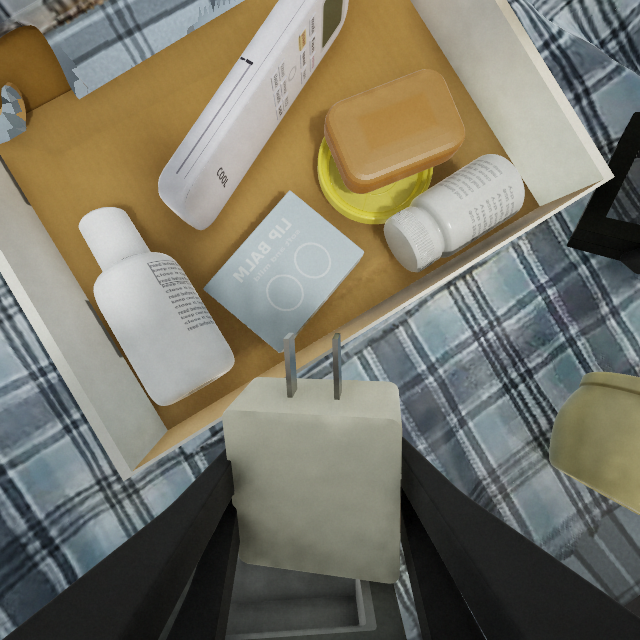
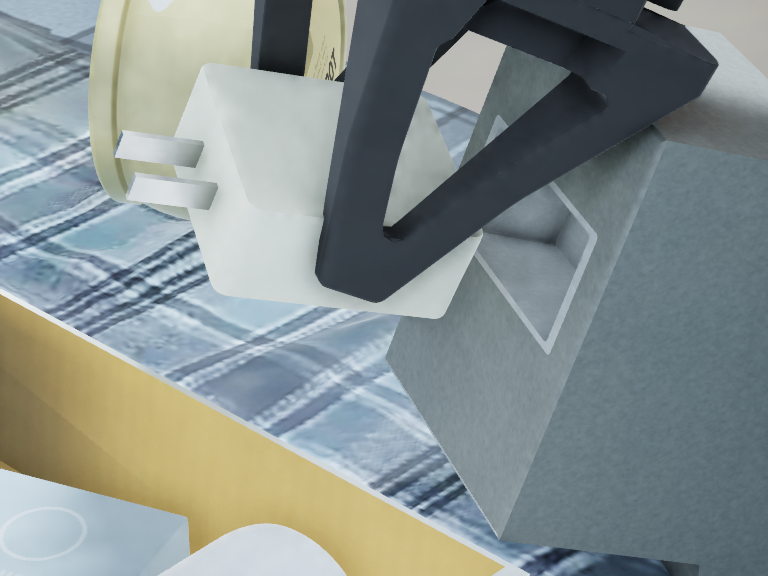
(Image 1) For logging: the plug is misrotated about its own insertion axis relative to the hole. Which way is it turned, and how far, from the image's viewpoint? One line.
clockwise 12 degrees
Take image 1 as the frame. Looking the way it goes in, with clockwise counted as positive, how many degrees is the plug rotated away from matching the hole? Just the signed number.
+12
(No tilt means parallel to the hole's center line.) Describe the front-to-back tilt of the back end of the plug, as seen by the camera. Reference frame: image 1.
Leaning away from the camera
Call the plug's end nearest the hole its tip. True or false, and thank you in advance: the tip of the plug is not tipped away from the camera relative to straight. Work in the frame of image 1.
True
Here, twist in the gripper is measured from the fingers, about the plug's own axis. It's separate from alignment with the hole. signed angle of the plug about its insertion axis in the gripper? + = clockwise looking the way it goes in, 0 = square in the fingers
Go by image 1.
+11°
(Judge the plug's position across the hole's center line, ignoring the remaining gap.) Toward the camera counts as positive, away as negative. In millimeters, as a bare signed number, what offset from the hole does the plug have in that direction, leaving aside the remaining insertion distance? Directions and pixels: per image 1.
-2.3
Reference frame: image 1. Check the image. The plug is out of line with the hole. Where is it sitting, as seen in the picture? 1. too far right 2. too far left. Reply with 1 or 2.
1
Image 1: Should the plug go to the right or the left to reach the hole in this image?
The left
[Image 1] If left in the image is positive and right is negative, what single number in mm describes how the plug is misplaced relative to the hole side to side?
-12.9 mm
